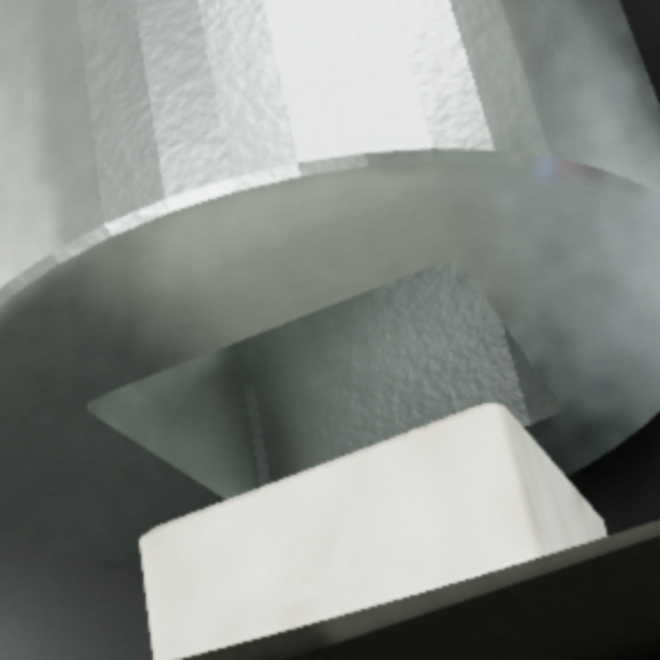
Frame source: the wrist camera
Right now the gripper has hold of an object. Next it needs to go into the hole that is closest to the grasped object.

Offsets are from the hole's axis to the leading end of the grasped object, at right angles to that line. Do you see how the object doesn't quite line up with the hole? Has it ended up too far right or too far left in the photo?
It's ended up too far right.
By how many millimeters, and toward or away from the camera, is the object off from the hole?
2.3 mm toward the camera.
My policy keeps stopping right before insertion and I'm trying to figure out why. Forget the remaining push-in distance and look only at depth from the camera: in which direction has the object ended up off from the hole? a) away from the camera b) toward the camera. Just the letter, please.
b
